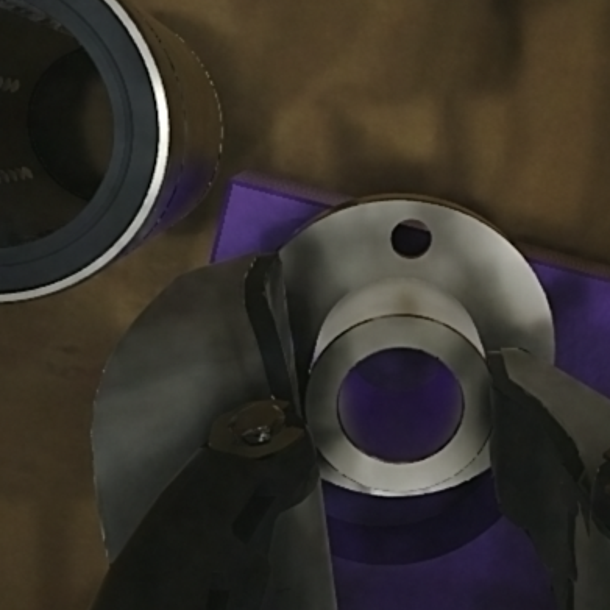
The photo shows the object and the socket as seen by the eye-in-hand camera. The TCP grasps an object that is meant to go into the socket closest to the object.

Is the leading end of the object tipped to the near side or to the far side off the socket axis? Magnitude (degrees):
2° to the near side
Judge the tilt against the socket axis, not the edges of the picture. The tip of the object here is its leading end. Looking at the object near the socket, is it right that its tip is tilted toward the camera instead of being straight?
Yes
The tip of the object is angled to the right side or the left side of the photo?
It is angled to the right side.
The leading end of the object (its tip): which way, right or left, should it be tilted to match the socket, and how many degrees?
Left, 7°
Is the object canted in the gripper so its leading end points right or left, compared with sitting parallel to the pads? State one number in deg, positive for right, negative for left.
-1
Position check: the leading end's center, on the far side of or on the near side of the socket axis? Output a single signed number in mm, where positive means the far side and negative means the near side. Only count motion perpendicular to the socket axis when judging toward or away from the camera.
-22
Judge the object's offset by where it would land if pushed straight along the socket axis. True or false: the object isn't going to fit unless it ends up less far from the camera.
False
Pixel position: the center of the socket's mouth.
(399,431)
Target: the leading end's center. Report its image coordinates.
(397,343)
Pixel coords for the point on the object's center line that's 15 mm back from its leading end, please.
(399,376)
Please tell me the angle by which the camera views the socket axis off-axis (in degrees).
24
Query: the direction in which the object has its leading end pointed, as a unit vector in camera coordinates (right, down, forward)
[-0.03, -0.25, 0.97]
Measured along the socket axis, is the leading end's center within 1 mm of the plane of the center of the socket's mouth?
no
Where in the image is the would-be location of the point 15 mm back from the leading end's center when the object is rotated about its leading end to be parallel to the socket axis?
(408,369)
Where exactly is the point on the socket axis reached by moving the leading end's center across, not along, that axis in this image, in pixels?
(407,456)
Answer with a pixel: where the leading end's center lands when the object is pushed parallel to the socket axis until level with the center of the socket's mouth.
(390,326)
